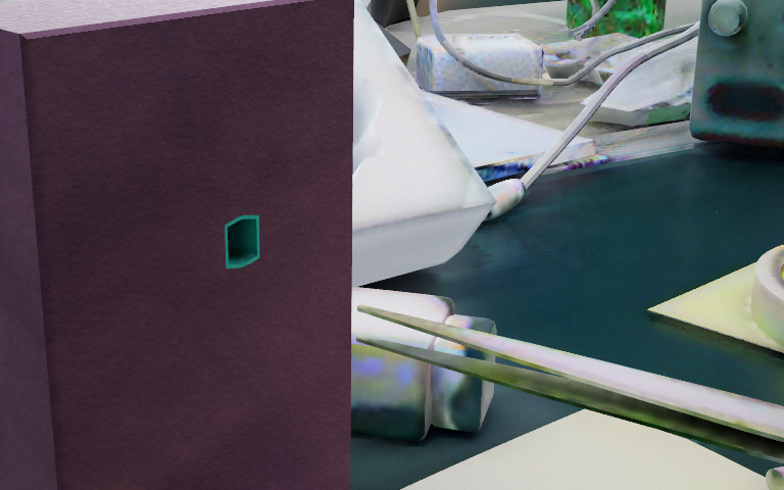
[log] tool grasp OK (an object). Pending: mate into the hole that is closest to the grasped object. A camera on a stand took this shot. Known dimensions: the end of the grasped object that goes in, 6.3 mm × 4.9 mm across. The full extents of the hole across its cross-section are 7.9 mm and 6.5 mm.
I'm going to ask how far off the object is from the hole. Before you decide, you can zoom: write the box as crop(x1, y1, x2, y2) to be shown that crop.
crop(140, 0, 600, 460)
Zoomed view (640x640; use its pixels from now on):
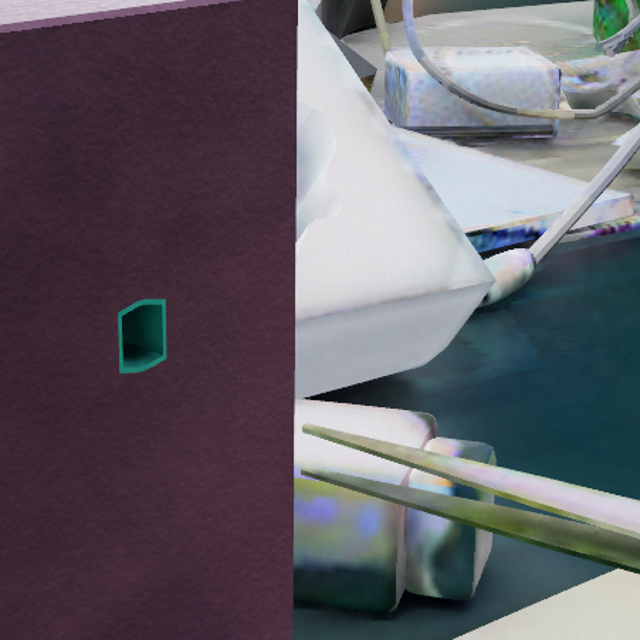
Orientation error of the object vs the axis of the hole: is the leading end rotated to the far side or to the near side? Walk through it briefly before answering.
If it were straight, the object would be seen about 50° from end-on
It's seen about 65° from end-on
Its back end leans 65 - 50 = 15° to the far side, so its leading end points to the near side
So: Near side
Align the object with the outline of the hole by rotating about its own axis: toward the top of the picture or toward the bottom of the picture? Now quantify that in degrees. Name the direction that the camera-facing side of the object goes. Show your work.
Across its leading end, its midline runs from [301, 473] to [303, 423]
Matched to the hole, that would run from [301, 473] to [303, 423]
So it's rolled about 0°
So: 0°
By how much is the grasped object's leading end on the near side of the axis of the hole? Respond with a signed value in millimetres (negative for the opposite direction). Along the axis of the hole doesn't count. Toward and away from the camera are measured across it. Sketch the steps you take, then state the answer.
Leading end at [302, 448], hole at [142, 335]
Gap along the axis ≈ 25.3 mm
Pushed straight in, it lands at [158, 391]
Its miss has a component of 35.1 px to the far side
Scale that way ≈ 5.76 px/mm
Offset = 35.1 / 5.76 = 6.1 mm
So: -6.1
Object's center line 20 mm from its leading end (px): [459, 489]
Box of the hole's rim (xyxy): [121, 304, 163, 367]
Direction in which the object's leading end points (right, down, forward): [-0.89, -0.20, 0.42]
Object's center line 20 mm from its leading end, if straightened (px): [434, 500]
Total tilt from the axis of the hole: 15°
